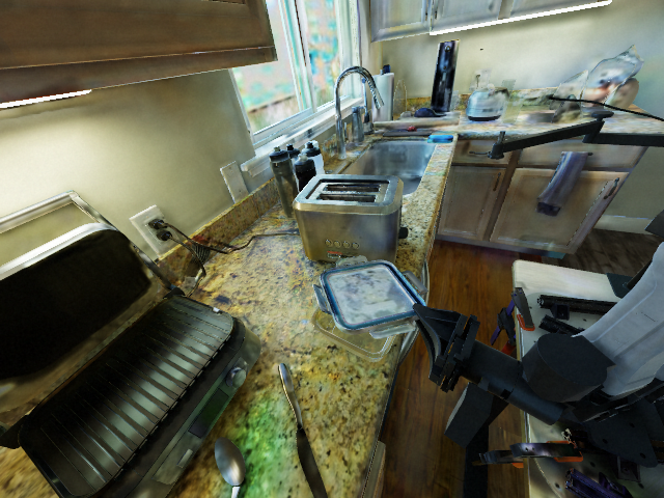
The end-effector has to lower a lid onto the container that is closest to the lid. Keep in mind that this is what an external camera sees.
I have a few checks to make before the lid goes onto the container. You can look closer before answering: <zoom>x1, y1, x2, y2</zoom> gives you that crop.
<zoom>270, 190, 450, 370</zoom>
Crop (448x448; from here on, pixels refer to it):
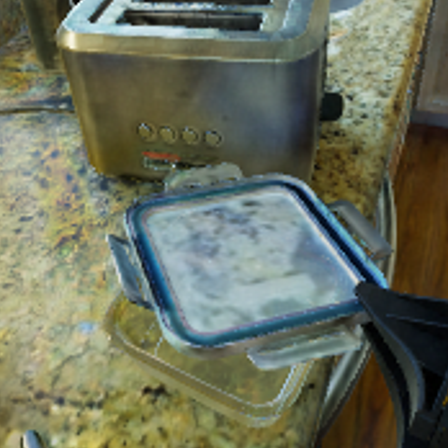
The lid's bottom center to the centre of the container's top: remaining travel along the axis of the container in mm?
Hard to tell at this size: probably 0 to 48 mm. A closer look would settle it.
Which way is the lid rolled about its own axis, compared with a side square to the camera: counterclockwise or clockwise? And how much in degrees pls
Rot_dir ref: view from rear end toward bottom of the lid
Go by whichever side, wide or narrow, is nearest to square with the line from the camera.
26.9° counterclockwise
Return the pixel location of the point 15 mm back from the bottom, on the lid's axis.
(246, 242)
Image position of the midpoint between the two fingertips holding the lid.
(354, 293)
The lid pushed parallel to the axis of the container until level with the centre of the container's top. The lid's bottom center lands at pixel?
(246, 275)
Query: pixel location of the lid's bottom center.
(245, 256)
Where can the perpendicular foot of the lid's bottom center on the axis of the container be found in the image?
(224, 276)
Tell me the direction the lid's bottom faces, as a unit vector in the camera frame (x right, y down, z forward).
[0.01, 0.84, 0.54]
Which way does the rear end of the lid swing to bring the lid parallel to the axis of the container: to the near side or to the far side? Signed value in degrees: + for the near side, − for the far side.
7.6
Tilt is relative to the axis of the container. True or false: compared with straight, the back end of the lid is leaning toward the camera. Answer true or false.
false
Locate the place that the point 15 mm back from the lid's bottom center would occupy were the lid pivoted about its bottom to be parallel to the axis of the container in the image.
(244, 244)
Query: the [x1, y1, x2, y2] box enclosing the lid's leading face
[118, 179, 403, 369]
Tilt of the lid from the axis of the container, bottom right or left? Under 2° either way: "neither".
left
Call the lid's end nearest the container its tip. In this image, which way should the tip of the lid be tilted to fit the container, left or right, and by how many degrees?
Right, 6.8 degrees
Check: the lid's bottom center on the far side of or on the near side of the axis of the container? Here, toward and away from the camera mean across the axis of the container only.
far side
